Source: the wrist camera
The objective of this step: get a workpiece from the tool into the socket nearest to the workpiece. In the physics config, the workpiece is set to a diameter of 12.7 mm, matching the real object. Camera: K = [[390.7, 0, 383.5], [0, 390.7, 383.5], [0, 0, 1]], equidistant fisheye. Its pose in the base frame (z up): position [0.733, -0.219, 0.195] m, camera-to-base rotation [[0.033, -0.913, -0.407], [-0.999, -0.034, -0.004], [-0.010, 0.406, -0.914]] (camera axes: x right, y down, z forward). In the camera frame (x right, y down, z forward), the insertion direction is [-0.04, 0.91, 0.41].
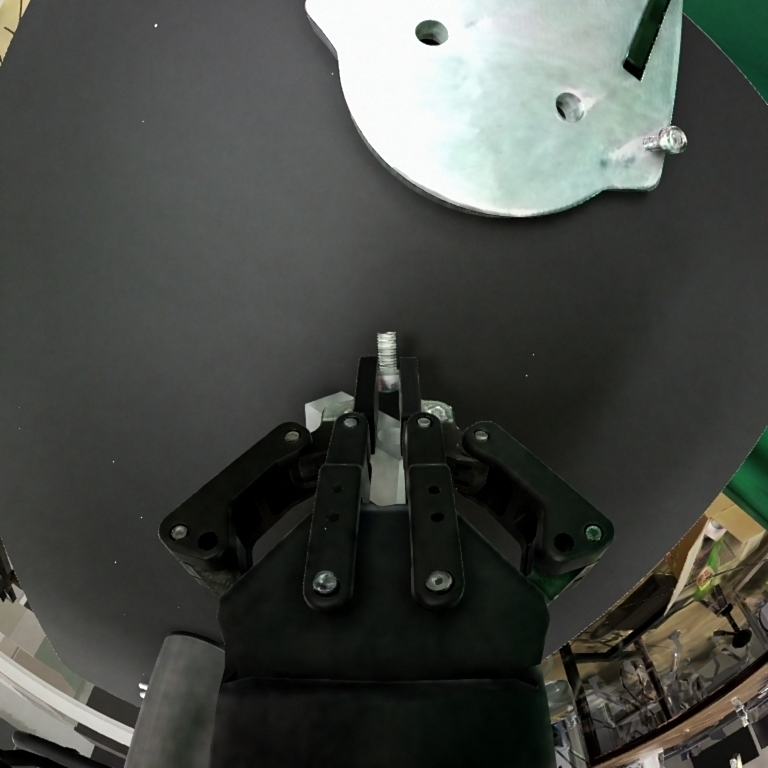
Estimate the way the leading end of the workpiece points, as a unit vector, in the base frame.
[-0.98, -0.07, 0.19]
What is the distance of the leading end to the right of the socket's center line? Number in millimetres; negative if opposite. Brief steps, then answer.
Leading end at (388, 389), socket at (393, 435)
Gap along the axis ≈ 21.7 mm
Pushed straight in, it lands at (386, 432)
Its miss has a component of 7.4 px to the left
Scale that way ≈ 2.22 px/mm
Offset = 7.4 / 2.22 = 3.3 mm
Final answer: -3.3
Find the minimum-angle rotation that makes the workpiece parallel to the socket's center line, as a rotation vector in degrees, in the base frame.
[0, -11, -4]
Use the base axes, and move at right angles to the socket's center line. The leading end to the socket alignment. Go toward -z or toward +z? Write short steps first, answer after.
Move to the right ≈ 3.3 mm, along [0.00, -1.00, 0.03]
Move away from the viewer ≈ -2.1 mm, along [0.00, -0.03, -1.00]
z: 3.3 × 0.03 + -2.1 × -1.0 = 2.2 mm
Final answer: +z
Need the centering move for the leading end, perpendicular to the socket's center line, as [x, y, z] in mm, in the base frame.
[0.0, -3.3, 2.2]
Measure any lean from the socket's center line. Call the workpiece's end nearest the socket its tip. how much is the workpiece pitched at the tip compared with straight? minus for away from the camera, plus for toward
+11°
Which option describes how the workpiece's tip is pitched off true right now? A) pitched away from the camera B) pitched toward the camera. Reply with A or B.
B
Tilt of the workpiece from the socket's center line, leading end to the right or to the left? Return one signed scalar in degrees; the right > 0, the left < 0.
+4
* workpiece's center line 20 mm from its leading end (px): (386, 342)
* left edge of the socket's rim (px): (377, 434)
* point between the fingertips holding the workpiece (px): (388, 374)
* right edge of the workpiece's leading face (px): (403, 389)
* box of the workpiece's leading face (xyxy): [373, 386, 403, 393]
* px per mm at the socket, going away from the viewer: 1.2
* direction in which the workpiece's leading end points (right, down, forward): [0.03, 0.97, 0.22]
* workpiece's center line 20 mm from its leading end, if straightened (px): (390, 345)
